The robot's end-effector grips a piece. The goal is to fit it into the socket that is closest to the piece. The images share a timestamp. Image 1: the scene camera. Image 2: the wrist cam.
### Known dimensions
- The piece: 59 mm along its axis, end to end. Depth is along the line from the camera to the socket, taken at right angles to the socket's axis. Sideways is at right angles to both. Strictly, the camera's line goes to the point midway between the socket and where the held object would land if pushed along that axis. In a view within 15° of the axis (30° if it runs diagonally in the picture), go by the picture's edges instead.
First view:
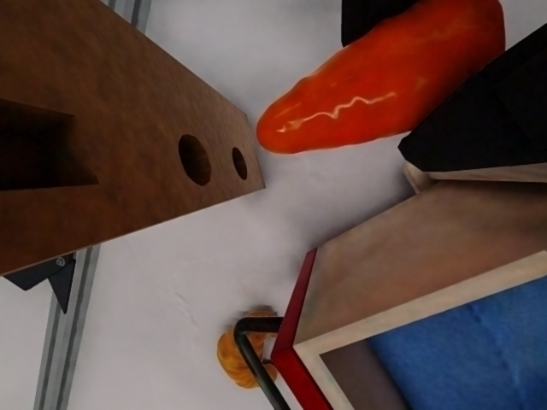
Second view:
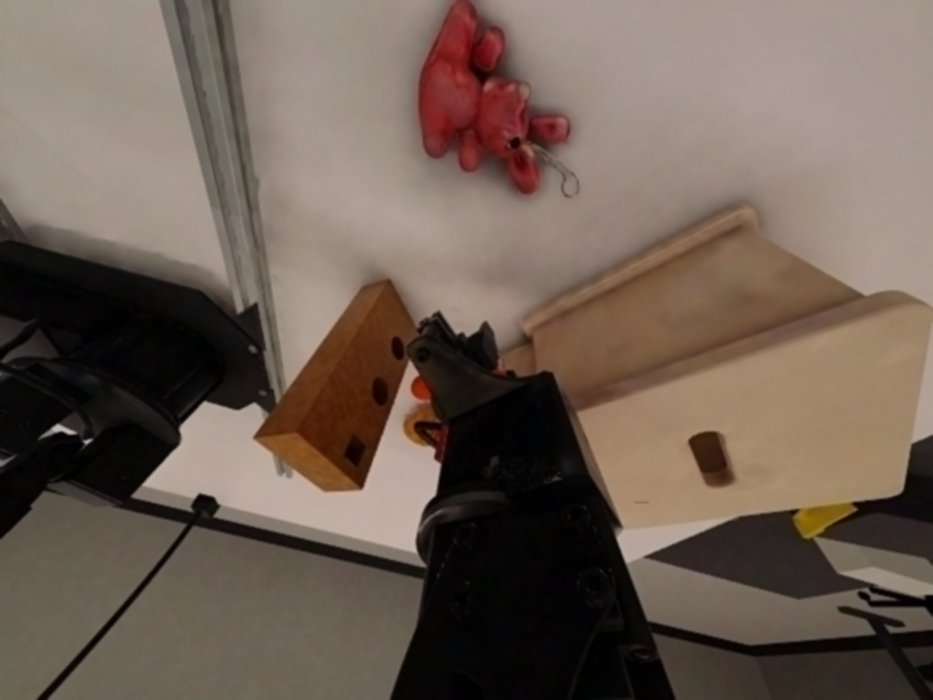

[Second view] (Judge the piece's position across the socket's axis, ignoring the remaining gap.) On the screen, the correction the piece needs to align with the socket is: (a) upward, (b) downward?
(a) upward

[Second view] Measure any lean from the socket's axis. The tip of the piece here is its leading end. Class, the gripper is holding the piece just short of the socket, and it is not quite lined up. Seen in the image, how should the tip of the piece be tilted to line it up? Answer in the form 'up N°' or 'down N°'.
up 9°

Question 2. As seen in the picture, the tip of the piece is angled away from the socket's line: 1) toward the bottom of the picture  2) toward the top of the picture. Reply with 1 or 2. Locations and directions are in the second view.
1

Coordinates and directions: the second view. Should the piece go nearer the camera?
No
